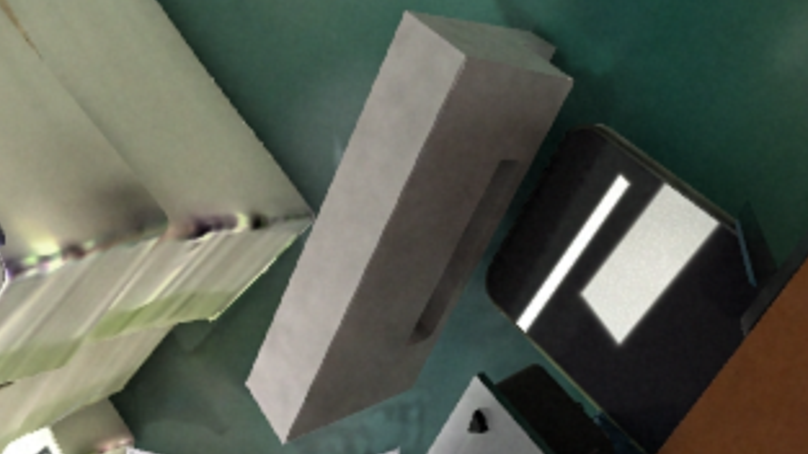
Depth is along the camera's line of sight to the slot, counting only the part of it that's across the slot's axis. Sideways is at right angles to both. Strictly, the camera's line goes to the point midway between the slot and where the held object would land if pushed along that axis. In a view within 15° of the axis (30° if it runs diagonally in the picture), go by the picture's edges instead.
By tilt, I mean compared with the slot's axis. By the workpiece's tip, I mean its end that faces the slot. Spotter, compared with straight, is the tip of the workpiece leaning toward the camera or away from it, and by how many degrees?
Toward the camera, 4°

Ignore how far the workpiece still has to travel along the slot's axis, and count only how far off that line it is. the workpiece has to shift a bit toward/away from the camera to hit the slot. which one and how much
toward, 4.7 mm

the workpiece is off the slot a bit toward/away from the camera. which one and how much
away, 4.7 mm

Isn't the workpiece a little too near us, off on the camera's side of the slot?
No

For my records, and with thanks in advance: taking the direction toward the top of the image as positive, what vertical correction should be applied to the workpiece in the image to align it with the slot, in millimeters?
-30.3 mm
